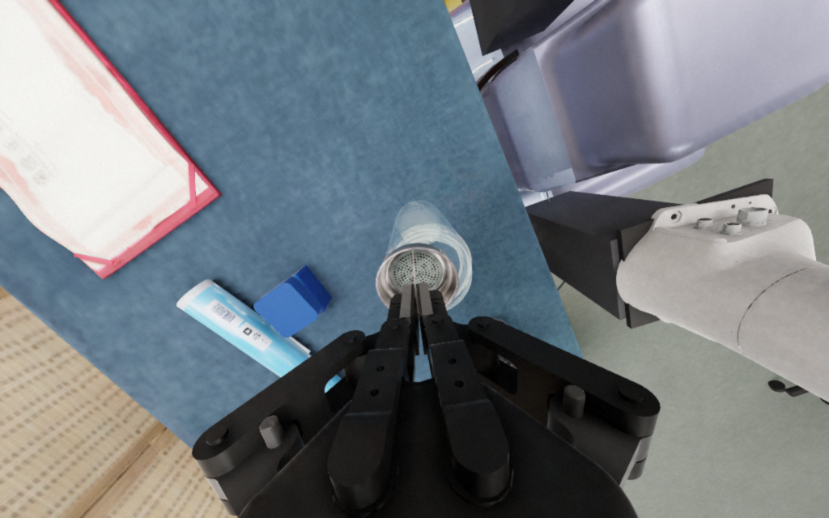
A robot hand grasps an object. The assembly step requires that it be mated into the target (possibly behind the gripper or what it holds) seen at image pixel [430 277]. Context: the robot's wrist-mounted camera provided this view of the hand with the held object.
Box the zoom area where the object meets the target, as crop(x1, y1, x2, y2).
crop(320, 150, 520, 350)
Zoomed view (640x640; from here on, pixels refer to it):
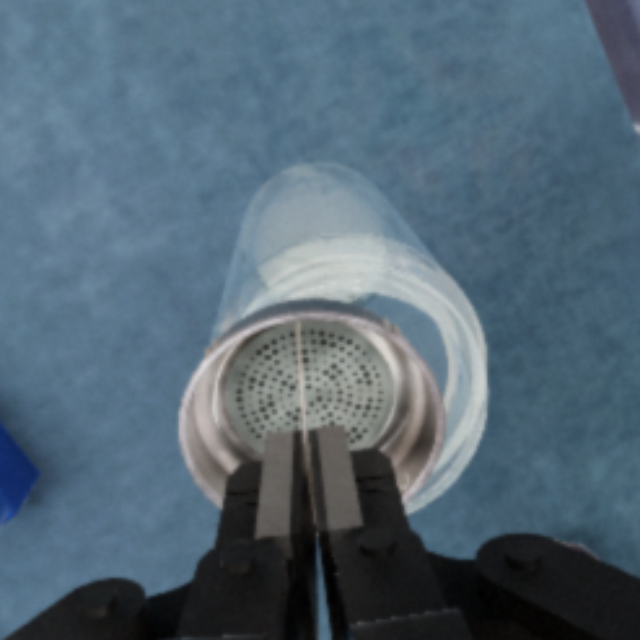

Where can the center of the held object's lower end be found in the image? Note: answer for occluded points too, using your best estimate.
(309, 395)

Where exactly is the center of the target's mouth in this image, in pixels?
(353, 409)

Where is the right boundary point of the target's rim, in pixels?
(473, 389)

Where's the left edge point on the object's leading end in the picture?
(208, 411)

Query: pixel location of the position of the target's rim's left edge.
(234, 428)

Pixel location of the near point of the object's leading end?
(292, 301)

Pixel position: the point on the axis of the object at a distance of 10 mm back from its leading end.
(311, 420)

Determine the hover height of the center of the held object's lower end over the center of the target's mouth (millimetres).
4 mm

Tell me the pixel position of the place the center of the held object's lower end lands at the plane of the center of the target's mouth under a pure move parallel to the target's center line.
(309, 387)

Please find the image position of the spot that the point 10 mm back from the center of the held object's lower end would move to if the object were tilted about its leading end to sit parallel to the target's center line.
(311, 413)

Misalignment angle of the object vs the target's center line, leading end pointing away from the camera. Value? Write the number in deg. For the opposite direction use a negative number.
-8

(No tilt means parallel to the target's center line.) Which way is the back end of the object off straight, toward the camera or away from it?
Away from the camera, by 8°.

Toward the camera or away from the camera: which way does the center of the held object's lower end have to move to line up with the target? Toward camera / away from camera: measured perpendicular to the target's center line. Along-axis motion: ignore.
Away
